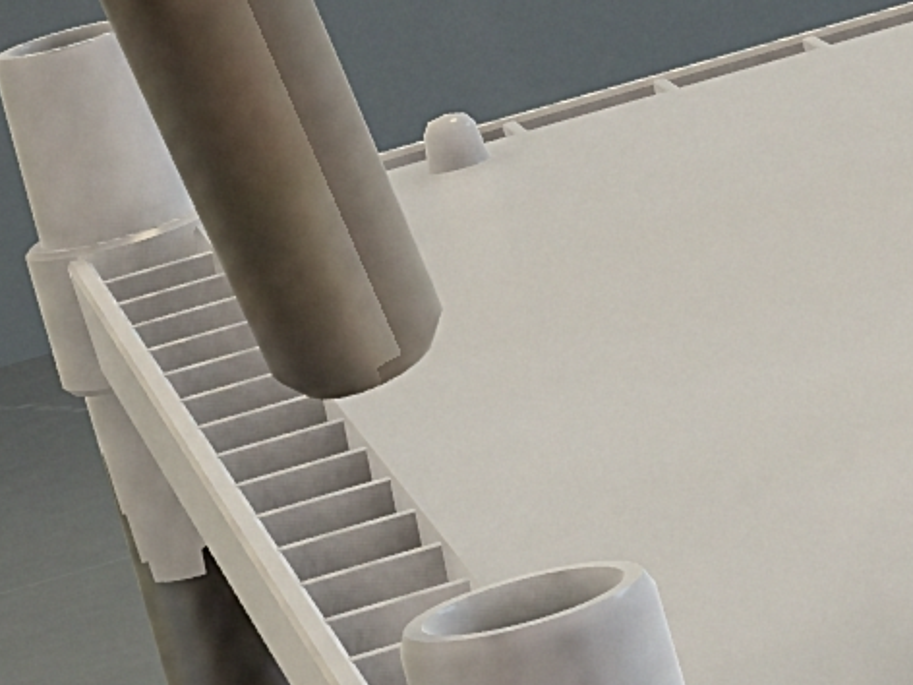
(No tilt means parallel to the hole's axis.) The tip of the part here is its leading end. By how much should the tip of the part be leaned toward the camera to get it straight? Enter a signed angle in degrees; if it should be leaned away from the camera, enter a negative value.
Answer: 11°
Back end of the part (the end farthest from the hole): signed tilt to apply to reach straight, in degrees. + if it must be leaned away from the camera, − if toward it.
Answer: 11°
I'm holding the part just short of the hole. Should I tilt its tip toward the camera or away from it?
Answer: Toward the camera.
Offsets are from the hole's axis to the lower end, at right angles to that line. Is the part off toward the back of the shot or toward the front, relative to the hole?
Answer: Toward the back
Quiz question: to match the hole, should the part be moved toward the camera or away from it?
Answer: Toward it
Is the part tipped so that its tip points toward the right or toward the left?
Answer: Its tip points toward the right.
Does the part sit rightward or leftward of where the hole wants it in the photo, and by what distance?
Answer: Leftward, 6.7 mm
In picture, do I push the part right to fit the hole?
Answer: Yes
